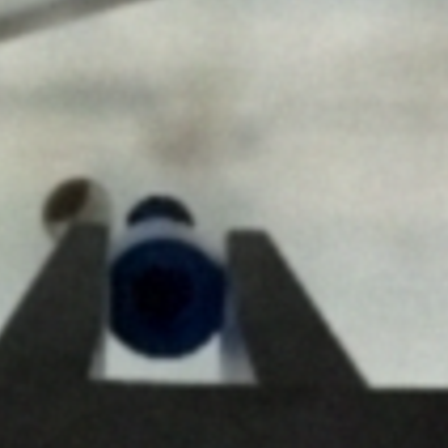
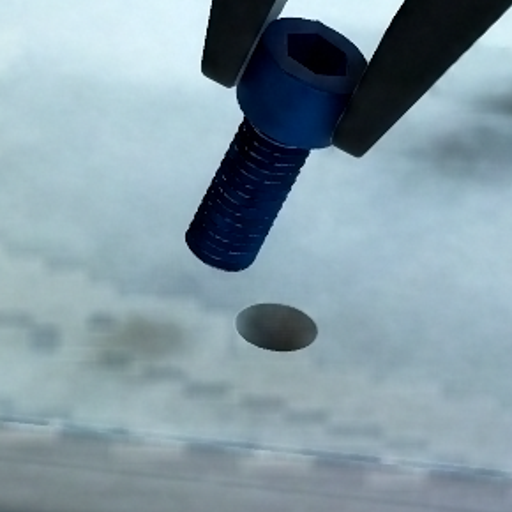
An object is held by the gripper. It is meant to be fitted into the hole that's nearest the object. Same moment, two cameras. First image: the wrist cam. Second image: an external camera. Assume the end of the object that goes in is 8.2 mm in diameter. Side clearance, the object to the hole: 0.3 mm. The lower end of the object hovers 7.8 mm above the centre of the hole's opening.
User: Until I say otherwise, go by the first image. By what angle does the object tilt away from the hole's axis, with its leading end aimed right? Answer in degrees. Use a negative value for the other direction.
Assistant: 16
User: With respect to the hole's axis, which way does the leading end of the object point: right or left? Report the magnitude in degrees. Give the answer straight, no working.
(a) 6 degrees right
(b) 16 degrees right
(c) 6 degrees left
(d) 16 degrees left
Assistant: b
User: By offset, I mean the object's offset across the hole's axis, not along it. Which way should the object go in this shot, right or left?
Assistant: It should go left.
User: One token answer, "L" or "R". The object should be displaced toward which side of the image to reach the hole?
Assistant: L
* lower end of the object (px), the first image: (159, 228)
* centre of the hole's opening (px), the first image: (80, 214)
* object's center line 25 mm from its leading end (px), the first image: (161, 288)
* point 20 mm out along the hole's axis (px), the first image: (122, 259)
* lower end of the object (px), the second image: (218, 249)
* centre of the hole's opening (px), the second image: (276, 326)
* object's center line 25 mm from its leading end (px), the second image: (305, 80)
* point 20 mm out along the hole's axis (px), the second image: (299, 175)
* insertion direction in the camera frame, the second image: [-0.11, 0.84, 0.52]
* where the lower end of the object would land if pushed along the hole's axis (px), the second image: (210, 307)
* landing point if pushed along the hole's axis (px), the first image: (141, 212)
